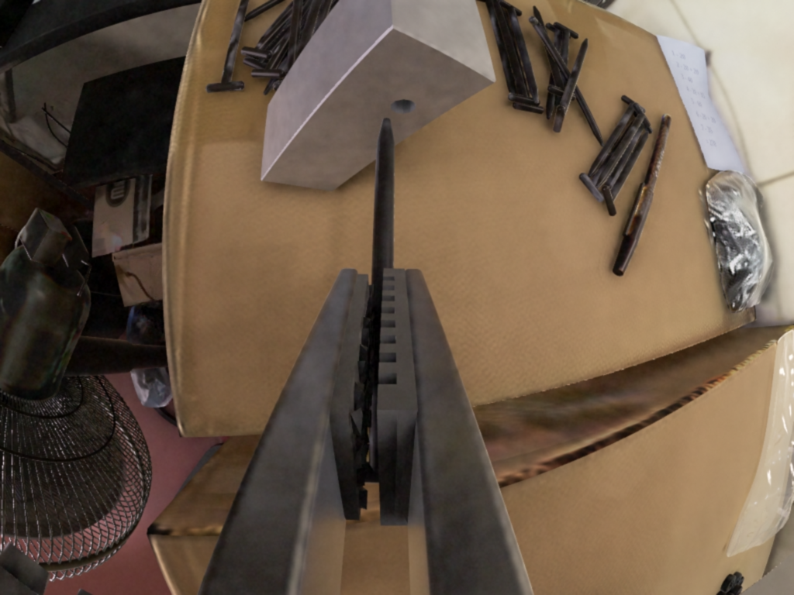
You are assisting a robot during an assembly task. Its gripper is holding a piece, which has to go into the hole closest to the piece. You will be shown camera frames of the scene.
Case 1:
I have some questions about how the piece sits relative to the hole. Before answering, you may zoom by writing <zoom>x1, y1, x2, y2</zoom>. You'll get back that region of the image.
<zoom>320, 70, 470, 220</zoom>
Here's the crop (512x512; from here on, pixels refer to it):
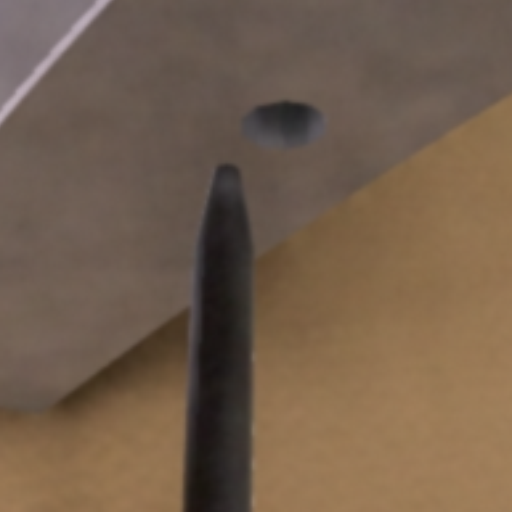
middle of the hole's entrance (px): [283, 125]
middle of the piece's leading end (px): [227, 167]
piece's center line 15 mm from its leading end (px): [222, 321]
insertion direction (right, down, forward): [-0.05, -1.00, 0.08]
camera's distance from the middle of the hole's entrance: 10.3 cm
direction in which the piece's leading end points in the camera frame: [0.01, -0.98, 0.20]
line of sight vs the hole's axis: 55 degrees
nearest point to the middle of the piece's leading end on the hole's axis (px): [286, 163]
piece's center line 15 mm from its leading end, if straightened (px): [234, 332]
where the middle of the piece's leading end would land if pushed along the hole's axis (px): [225, 129]

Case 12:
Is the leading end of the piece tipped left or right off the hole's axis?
right

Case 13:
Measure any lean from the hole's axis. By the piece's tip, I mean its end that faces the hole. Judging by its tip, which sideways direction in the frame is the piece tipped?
Right

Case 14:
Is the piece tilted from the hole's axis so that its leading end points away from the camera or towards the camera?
away

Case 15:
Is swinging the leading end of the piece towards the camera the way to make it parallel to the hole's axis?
yes

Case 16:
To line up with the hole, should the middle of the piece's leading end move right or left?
right
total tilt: 8 degrees
